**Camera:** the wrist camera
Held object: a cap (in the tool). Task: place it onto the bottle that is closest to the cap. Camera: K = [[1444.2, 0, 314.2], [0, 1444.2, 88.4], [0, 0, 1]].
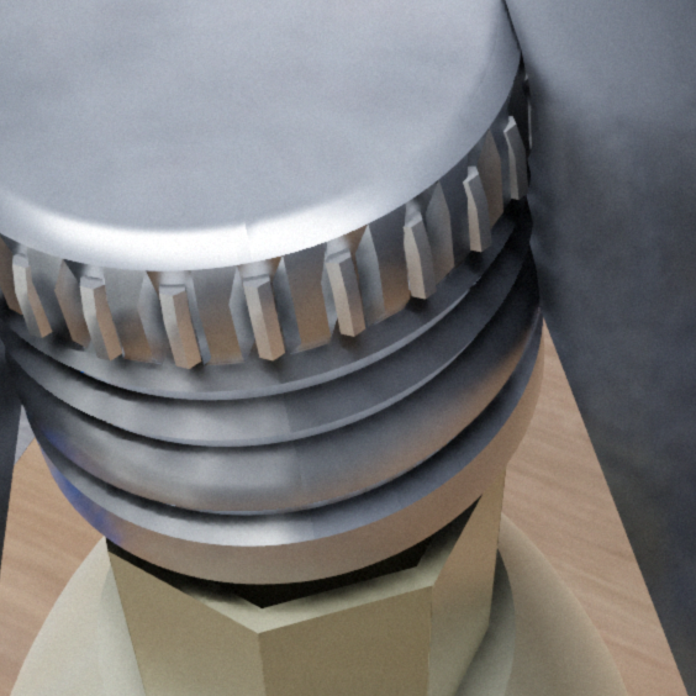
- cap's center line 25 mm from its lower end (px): [226, 82]
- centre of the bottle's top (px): [291, 427]
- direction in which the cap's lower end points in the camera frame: [0.13, 0.75, 0.65]
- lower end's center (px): [289, 366]

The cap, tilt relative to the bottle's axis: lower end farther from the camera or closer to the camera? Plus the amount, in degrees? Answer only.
closer, 3 degrees
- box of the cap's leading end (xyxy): [45, 188, 540, 596]
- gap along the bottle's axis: 0.19 cm
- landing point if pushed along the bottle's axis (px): [291, 382]
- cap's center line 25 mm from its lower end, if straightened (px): [269, 95]

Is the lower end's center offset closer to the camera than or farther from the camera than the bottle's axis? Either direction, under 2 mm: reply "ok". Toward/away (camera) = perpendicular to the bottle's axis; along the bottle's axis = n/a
farther
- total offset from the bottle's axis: 0.35 cm
